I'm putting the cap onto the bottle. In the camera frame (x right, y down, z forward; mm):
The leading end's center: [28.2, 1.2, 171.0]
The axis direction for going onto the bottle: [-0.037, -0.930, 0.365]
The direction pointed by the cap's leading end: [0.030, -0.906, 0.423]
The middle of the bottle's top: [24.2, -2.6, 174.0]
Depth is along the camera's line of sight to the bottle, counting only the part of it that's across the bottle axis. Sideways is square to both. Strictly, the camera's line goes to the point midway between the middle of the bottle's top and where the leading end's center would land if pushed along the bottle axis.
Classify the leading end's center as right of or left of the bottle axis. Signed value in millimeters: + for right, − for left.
4.0
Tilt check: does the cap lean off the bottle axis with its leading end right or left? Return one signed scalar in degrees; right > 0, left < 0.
3.2
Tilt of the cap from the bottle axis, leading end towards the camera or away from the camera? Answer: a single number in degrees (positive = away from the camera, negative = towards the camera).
4.2
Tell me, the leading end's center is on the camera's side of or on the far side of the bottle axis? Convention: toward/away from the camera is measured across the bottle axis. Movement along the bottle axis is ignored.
camera's side
